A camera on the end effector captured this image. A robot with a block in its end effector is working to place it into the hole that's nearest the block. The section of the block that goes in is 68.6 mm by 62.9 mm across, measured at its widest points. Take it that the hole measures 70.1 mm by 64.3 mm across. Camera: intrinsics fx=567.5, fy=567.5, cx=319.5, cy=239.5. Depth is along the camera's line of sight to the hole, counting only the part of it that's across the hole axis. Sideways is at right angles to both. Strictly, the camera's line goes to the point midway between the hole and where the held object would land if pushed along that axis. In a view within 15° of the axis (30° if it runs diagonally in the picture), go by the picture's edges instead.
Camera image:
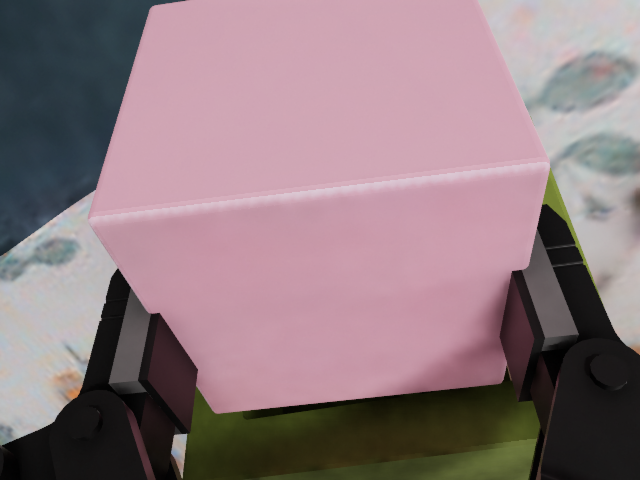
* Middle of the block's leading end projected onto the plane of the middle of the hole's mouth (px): x=353, y=305
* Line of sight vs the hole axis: 33°
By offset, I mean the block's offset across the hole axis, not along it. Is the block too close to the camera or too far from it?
Too close
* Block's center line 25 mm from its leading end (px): x=333, y=231
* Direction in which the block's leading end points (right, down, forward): [0.15, 0.63, 0.76]
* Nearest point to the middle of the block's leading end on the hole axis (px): x=354, y=276
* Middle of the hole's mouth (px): x=362, y=291
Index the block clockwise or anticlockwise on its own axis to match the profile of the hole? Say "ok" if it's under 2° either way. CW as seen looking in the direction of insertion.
ok
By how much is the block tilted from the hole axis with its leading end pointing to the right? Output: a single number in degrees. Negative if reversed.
-9
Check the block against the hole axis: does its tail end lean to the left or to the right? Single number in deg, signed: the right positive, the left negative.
+9
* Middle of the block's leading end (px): x=346, y=290
